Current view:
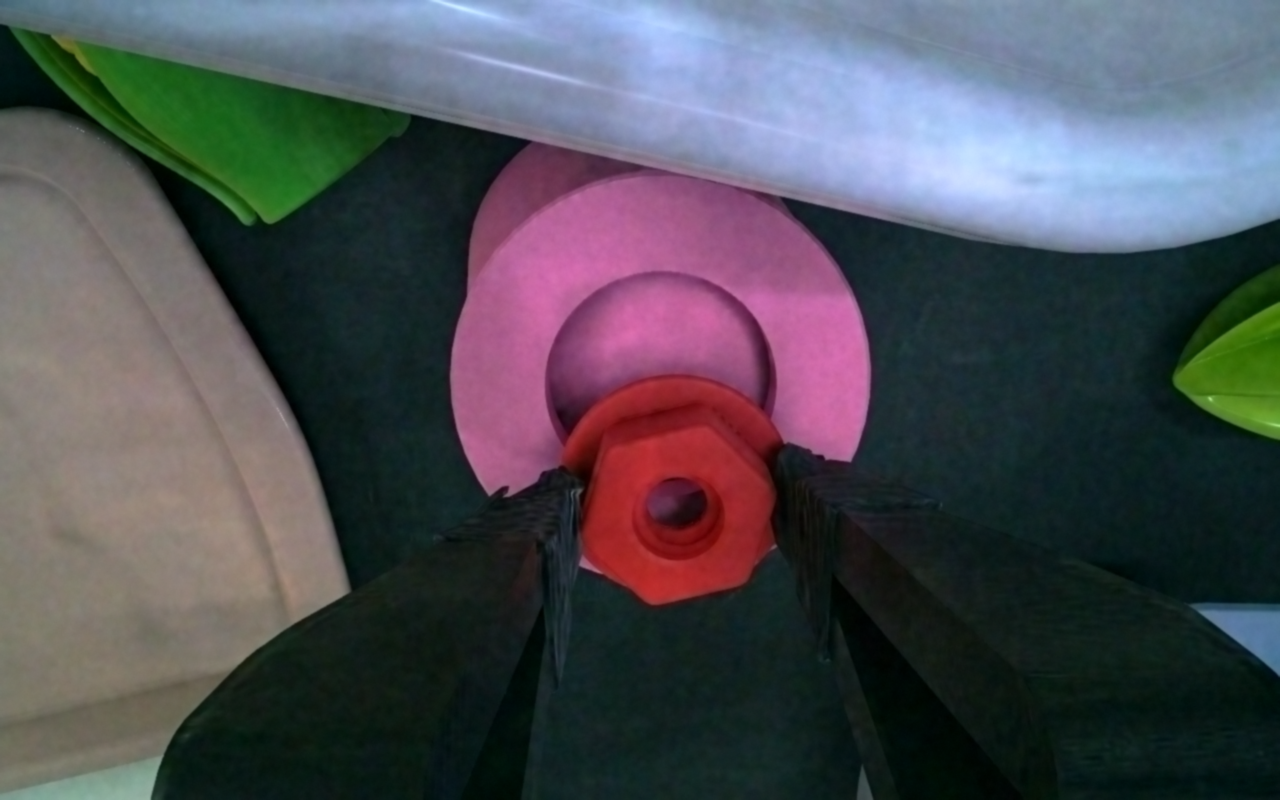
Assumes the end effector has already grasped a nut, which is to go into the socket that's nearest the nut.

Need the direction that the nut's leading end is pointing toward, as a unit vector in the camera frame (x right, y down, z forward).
[-0.01, -0.26, 0.97]

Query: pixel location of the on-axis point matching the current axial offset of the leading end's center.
[662, 399]

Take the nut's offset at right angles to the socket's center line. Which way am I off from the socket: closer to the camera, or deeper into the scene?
Deeper into the scene.

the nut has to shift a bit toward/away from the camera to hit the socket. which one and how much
toward, 13 mm

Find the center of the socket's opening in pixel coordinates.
[660, 387]

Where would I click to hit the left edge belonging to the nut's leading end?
[559, 498]

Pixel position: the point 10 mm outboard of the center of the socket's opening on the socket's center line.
[662, 402]

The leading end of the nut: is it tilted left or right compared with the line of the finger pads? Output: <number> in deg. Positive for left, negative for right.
0

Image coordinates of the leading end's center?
[674, 485]

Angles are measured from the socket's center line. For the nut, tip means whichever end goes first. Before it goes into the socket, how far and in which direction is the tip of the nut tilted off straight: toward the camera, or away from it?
2° toward the camera

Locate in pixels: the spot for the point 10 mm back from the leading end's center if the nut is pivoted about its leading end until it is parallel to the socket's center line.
[677, 508]

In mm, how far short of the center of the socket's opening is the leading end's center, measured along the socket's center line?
Unclear when looking along the axis: probably 0 to 11 mm. A side view would help.

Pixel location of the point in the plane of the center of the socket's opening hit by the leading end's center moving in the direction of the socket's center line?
[672, 469]
